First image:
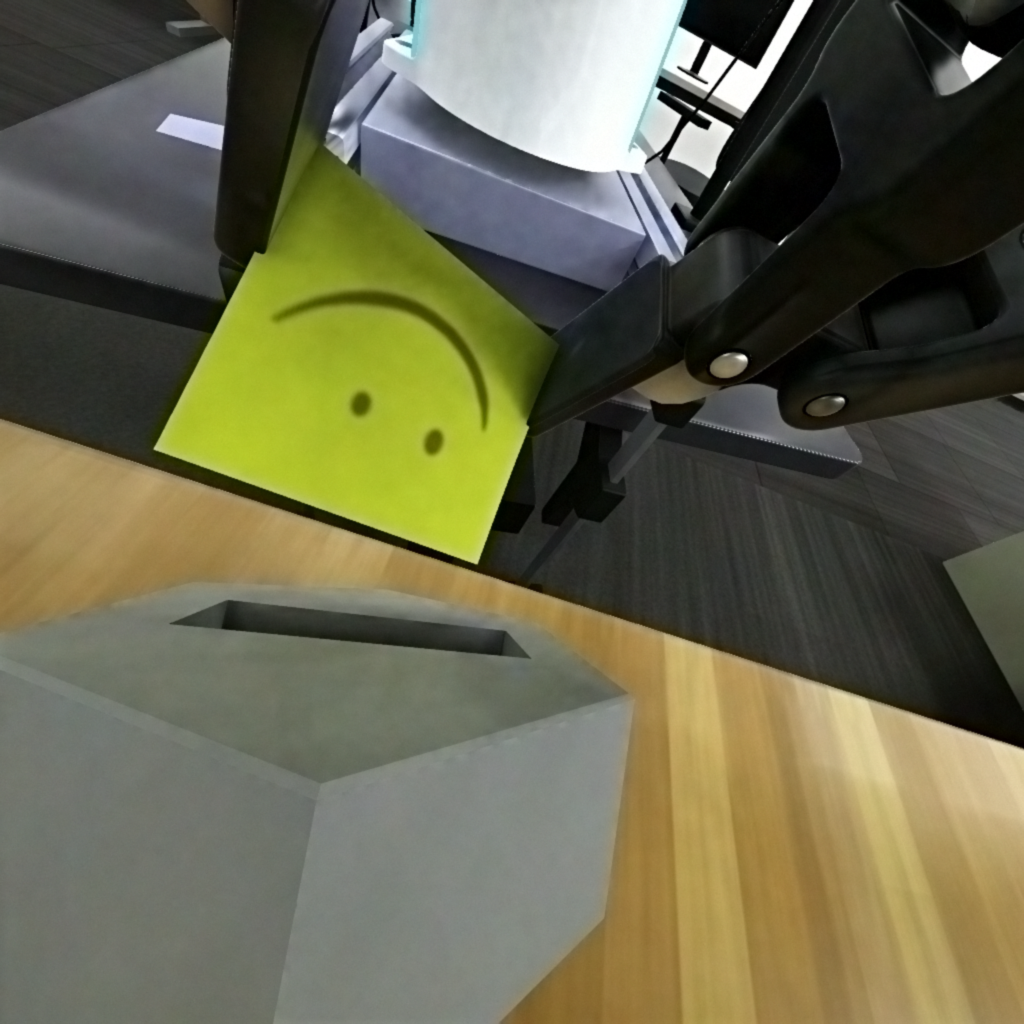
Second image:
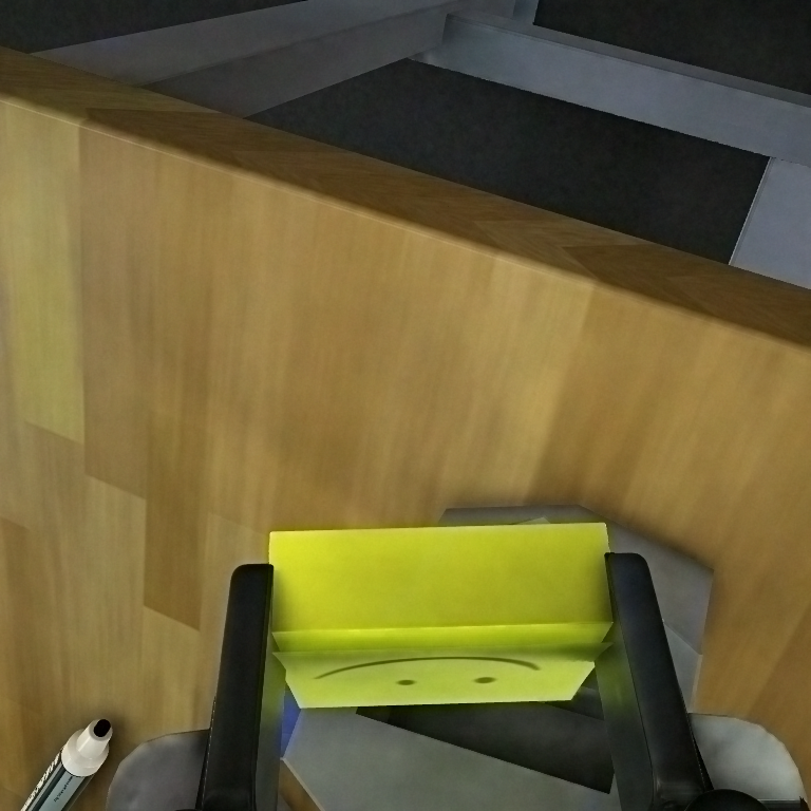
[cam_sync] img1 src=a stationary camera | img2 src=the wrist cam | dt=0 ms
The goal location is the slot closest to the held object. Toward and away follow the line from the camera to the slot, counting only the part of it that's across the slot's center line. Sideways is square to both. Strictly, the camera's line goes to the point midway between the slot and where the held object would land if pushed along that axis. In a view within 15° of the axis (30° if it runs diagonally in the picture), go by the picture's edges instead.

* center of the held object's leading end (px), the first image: [340, 515]
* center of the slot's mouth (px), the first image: [374, 628]
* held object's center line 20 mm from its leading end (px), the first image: [382, 417]
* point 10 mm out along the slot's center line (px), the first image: [384, 573]
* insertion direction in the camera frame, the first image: [-0.17, 0.98, -0.08]
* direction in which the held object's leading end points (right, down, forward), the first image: [-0.33, 0.93, -0.15]
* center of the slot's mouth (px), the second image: [489, 706]
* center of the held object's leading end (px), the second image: [433, 661]
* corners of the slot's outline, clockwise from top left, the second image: [384, 630], [630, 699], [609, 794], [355, 713]
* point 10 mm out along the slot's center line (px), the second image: [483, 694]
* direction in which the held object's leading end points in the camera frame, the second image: [0.01, 0.50, 0.86]
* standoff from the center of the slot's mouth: 18.9 mm
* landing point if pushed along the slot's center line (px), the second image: [448, 687]
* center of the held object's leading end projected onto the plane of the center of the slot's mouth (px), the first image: [319, 620]
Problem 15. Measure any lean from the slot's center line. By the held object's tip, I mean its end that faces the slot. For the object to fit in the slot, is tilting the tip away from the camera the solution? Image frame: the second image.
No
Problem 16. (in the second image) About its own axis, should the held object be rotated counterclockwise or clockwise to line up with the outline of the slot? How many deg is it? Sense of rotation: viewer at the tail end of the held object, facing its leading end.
20.4° clockwise
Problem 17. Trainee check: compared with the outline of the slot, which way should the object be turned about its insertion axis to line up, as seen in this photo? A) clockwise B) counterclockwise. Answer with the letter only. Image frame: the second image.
A
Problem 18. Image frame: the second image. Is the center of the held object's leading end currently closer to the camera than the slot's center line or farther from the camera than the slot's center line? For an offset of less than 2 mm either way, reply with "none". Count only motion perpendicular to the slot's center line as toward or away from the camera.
farther
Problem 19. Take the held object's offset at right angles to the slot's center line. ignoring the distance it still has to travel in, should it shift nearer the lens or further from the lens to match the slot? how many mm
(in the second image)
nearer the lens, 7.7 mm
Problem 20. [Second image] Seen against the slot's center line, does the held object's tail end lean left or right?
right
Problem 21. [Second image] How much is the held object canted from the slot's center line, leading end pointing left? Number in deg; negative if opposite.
8.9
